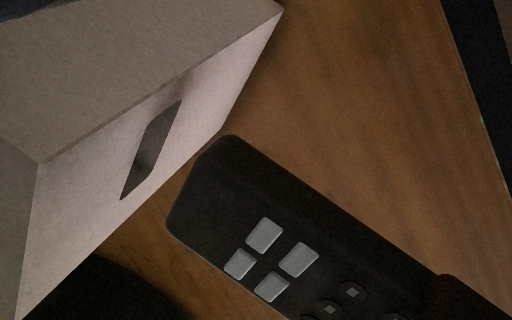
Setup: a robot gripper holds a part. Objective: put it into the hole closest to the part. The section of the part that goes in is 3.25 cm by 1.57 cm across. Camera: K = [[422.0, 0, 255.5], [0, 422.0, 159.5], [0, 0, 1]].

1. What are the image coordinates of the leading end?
(189, 178)

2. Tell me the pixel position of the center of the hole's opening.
(149, 152)

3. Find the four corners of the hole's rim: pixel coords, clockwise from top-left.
(147, 122), (184, 96), (151, 174), (117, 204)

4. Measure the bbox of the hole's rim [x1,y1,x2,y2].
[117, 96, 184, 204]

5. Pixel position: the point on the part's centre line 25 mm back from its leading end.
(267, 233)

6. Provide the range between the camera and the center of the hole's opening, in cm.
12.0 cm

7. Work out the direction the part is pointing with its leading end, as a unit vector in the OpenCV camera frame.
[-0.82, -0.57, 0.05]

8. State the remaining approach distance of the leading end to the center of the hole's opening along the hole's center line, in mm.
13.9 mm

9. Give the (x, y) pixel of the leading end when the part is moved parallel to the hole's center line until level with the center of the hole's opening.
(147, 148)

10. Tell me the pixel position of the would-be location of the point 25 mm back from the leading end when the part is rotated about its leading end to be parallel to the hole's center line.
(267, 233)

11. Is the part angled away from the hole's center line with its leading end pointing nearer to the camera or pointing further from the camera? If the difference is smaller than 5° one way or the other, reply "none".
none

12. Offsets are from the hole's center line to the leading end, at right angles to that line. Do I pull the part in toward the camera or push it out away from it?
Push it out away from the camera, 4.7 mm.

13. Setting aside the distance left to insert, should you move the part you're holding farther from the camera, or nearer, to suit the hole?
Farther

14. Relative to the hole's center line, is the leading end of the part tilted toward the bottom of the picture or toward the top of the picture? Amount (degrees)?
0.2° down
